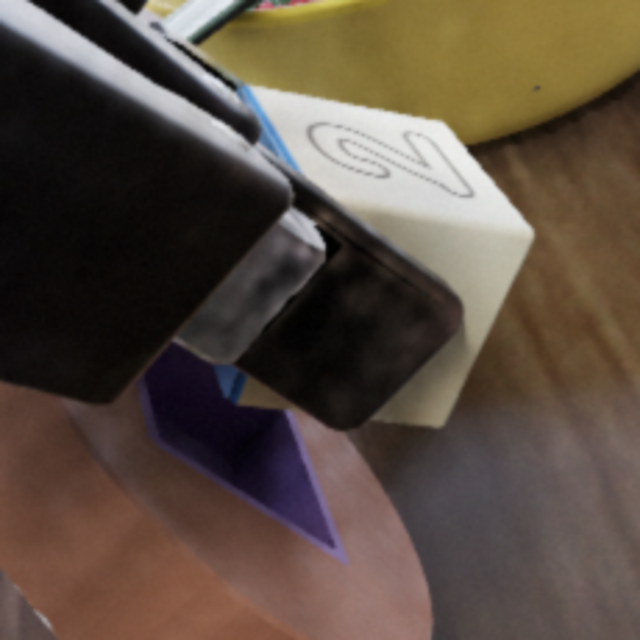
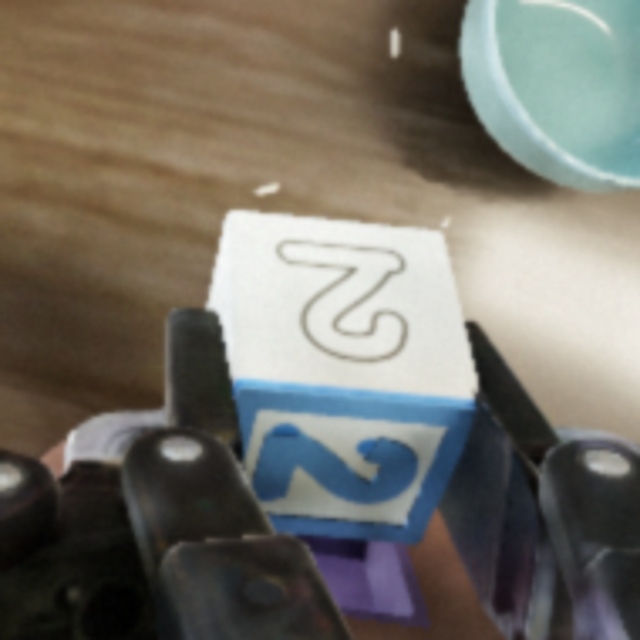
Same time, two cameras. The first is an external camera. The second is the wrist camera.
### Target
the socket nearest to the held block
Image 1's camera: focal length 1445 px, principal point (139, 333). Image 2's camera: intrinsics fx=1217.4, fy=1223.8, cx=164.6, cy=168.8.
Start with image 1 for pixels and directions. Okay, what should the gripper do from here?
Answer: Tilt the held block's back end 21° toward the bottom of the picture and 15° to the far side, pivoting on its leading end. Twist it 4° clockwise, as seen from its back end. Then slide it straight in.

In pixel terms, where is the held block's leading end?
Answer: (303, 351)

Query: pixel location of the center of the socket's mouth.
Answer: (228, 422)

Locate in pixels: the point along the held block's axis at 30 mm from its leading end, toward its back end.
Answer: (385, 155)

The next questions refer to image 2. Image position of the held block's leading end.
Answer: (302, 443)

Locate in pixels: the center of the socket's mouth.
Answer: (287, 534)

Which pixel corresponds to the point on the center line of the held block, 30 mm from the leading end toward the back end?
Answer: (347, 299)

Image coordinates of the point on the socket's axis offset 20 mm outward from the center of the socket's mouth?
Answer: (311, 409)

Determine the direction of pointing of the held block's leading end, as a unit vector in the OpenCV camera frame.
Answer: [-0.12, 0.76, 0.64]

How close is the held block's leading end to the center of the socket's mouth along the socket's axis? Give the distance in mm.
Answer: 14.6 mm

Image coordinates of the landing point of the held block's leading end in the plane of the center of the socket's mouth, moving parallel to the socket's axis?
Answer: (285, 533)

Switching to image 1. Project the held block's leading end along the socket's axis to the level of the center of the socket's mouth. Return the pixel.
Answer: (228, 421)
